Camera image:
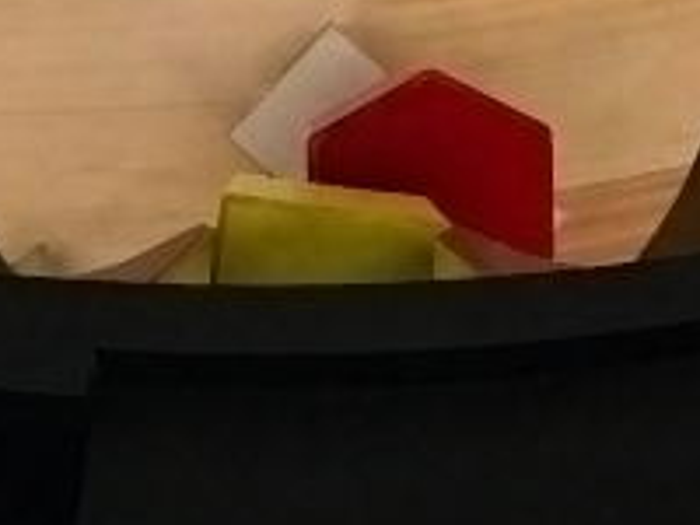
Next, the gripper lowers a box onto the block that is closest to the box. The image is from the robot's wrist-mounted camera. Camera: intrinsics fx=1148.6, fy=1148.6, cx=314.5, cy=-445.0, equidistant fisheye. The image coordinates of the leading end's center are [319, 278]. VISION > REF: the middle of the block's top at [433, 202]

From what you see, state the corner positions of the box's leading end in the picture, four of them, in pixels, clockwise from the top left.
[236, 171], [430, 196], [402, 380], [208, 355]
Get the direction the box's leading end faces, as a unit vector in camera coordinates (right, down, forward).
[0.00, 0.43, 0.90]
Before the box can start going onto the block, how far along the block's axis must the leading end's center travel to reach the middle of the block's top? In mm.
Can't tell exactly from nearly end-on: probably 0 to 11 mm. A look from the side would help.
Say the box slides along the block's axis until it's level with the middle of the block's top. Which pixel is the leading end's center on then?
[319, 274]
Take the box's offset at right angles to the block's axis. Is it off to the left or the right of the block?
left
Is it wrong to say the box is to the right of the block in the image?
Yes
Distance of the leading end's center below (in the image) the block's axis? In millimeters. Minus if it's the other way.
+11
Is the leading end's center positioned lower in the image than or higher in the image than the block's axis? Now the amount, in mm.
lower, 11 mm
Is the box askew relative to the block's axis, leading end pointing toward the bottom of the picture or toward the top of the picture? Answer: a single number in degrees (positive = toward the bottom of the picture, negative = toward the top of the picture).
0
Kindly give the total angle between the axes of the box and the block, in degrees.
1°
